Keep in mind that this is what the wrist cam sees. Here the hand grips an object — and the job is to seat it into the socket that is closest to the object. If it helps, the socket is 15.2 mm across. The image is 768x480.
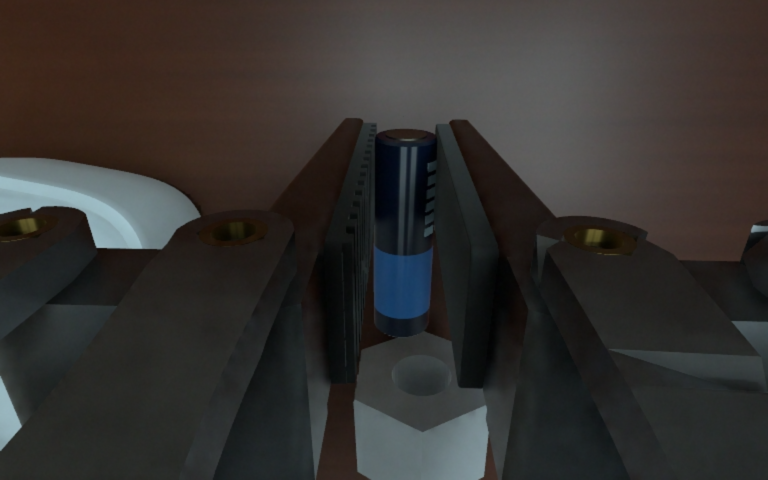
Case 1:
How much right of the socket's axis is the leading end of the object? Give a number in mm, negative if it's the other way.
-5.3
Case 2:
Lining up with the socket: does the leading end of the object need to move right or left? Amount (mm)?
5.3 mm right
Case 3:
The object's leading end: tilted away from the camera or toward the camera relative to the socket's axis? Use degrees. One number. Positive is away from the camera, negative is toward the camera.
-0.8
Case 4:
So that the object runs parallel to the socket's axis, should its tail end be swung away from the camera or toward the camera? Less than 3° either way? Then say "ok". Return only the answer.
ok
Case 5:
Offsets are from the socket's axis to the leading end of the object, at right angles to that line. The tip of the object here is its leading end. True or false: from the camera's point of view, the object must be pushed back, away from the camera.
False
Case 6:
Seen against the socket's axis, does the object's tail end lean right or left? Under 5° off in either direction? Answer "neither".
neither
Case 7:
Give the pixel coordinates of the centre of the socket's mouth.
[421, 374]
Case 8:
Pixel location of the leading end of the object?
[401, 326]
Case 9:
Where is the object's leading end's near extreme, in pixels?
[400, 342]
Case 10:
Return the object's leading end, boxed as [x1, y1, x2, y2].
[376, 312, 426, 342]
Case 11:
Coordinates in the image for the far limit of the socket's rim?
[421, 354]
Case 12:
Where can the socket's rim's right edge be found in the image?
[451, 375]
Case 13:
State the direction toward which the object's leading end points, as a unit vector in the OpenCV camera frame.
[-0.01, 0.90, 0.43]
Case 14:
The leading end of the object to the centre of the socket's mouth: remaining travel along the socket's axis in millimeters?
10.4 mm
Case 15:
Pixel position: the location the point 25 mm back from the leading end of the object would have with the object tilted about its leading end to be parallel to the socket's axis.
[400, 240]
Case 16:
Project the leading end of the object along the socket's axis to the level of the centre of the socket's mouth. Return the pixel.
[401, 358]
